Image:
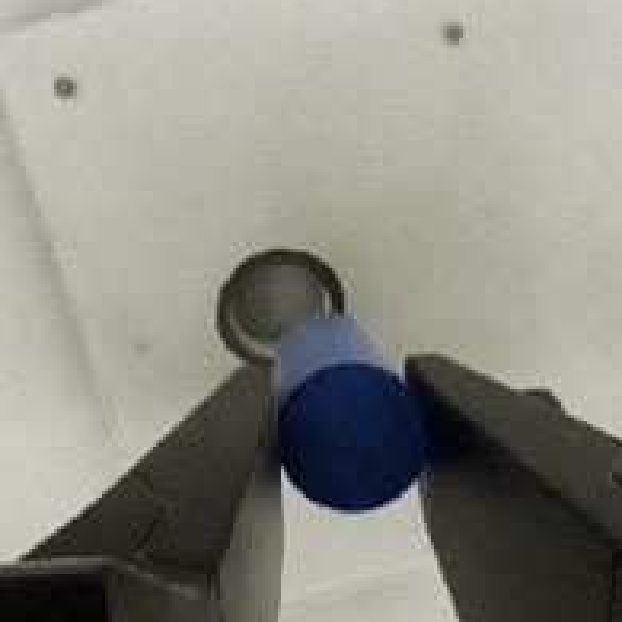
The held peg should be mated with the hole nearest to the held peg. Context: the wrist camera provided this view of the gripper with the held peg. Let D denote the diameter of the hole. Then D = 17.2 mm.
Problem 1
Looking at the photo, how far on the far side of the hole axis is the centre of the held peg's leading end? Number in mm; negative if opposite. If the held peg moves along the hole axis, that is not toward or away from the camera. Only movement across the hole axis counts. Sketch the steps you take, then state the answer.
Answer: Leading end at [324, 360], hole at [281, 312]
Gap along the axis ≈ 9.1 mm
Pushed straight in, it lands at [317, 342]
Its miss has a component of 39.5 px to the far side
Scale that way ≈ 5.58 px/mm
Offset = 39.5 / 5.58 = 7.1 mm
=> +7.1
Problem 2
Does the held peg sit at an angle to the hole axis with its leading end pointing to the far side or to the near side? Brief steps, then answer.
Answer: Leading end at [324, 360]
30 mm back along its center line: [338, 400]
If it were straight, that would be at [353, 438]
The difference has a component of 38.8 px to the near side
At about 7.21 px/mm, that's 38.8 / 7.21 = 5.4 mm
Its tail end leans asin(5.4 / 30) = 10° that way, so its leading end points to the far side
=> far side
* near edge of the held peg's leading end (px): [308, 312]
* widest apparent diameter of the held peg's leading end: 101 px
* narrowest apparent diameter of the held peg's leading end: 98 px
